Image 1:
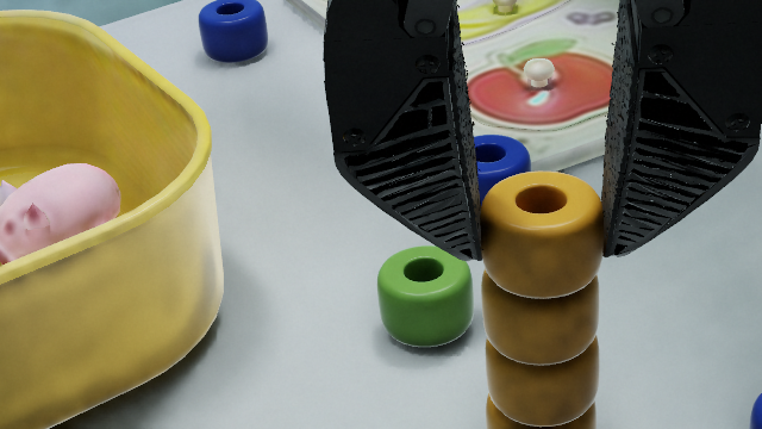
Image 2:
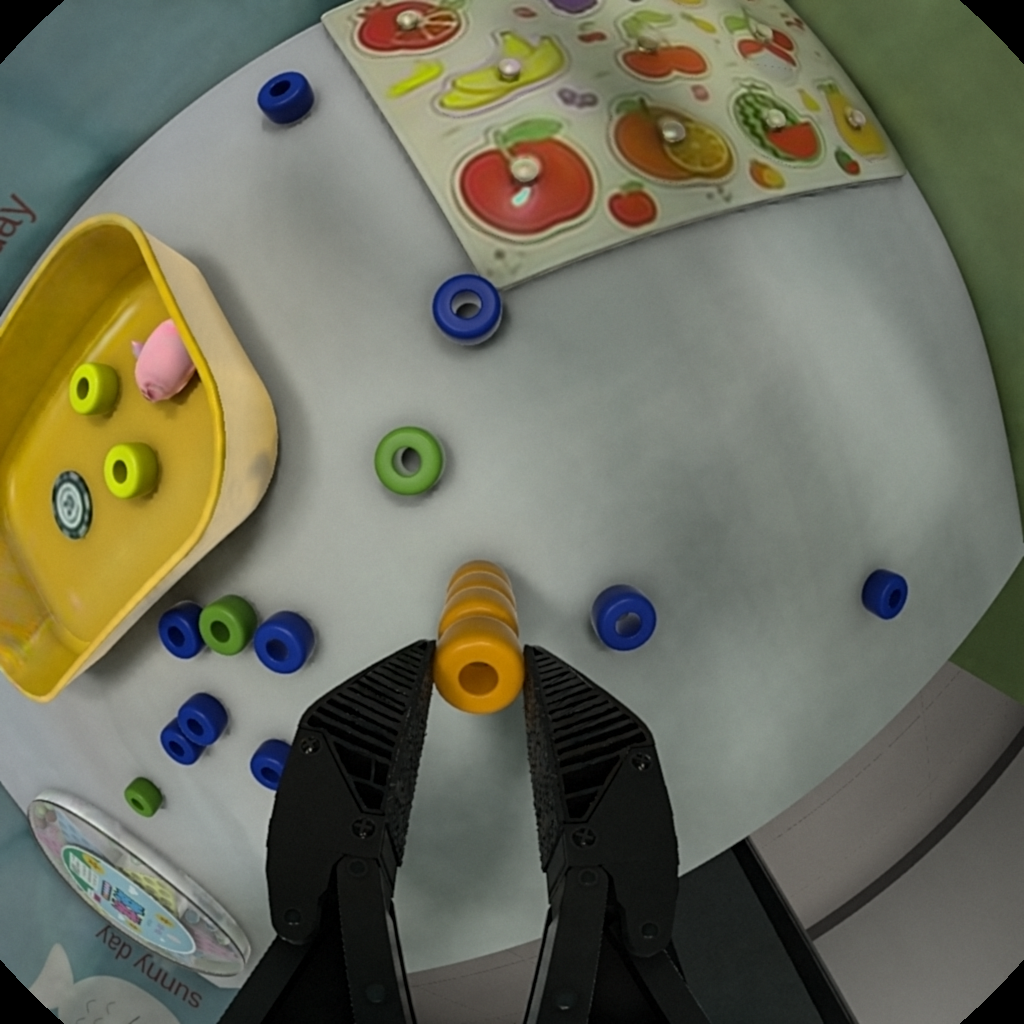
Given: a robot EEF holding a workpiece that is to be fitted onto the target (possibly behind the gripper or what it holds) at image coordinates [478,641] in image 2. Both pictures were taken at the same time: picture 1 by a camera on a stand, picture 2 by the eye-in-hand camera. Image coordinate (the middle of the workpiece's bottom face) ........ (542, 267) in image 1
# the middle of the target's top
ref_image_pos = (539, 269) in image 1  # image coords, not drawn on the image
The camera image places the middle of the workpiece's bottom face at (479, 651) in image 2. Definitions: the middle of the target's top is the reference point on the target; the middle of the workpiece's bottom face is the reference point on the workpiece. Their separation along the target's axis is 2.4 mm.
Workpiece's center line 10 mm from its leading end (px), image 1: (541, 232)
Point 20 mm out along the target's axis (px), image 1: (537, 198)
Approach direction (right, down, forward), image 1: [0.09, 0.83, 0.55]
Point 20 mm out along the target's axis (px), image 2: (476, 670)
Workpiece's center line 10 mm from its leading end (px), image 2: (478, 665)
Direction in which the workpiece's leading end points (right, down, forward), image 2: [-0.05, -0.16, 0.99]
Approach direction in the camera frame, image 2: [-0.04, -0.17, 0.98]
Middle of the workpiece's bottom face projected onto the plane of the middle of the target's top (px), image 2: (479, 648)
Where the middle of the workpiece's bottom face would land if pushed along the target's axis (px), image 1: (542, 275)
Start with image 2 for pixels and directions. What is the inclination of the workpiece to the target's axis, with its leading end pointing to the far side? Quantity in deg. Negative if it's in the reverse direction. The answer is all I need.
0.5
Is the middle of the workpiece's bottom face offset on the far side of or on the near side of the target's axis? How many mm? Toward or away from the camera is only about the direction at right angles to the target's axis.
2 mm to the far side
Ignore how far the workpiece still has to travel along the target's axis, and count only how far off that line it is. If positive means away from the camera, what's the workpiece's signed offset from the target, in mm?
+2 mm
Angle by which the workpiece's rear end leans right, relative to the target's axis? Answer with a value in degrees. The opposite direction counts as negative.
0.4
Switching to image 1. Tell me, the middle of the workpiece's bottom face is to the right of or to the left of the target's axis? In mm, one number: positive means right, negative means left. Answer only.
1
